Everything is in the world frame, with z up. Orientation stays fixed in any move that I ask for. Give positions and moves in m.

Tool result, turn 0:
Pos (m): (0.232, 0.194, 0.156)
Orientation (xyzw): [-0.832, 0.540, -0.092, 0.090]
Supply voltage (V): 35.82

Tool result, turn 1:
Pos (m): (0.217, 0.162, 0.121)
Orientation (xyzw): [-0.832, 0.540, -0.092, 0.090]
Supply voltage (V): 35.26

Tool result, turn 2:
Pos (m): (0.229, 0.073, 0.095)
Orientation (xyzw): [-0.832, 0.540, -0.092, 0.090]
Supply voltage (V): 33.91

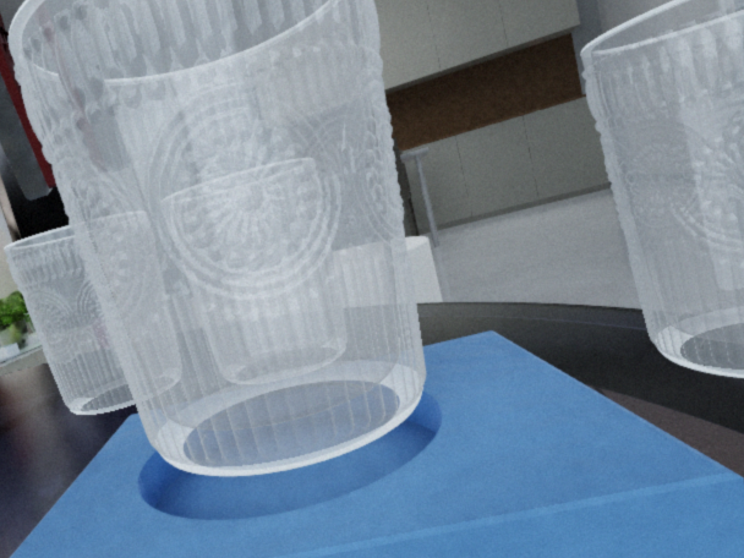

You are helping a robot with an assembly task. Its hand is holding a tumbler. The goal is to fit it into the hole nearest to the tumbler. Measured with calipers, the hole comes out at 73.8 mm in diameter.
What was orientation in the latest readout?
[-0.832, 0.540, -0.092, 0.090]
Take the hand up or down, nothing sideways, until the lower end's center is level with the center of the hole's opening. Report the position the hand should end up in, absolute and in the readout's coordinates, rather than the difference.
(0.229, 0.073, 0.092)
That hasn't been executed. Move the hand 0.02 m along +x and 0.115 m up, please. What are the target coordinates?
(0.249, 0.073, 0.210)
